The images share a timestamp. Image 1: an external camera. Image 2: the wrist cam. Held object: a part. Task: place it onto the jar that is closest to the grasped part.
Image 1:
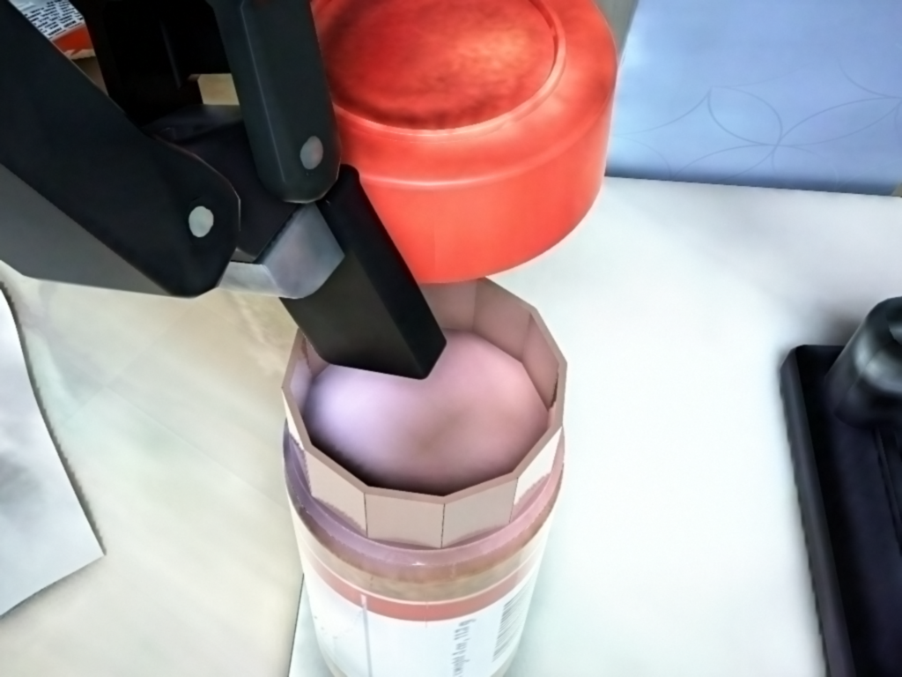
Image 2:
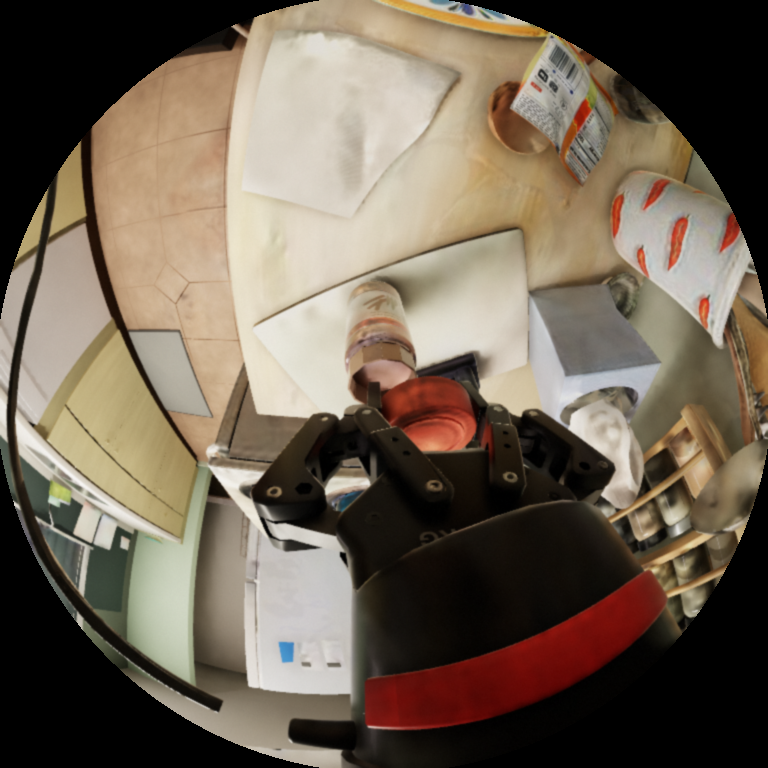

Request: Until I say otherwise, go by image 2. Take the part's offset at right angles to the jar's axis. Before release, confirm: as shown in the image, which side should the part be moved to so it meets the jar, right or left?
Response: Left
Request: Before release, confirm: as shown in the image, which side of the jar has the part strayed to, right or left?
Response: Right
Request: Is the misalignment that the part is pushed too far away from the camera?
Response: No
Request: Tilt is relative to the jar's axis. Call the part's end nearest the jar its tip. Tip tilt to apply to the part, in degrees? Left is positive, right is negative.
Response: +2°
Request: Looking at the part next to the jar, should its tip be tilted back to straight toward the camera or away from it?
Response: Its tip should be tilted back toward the camera.
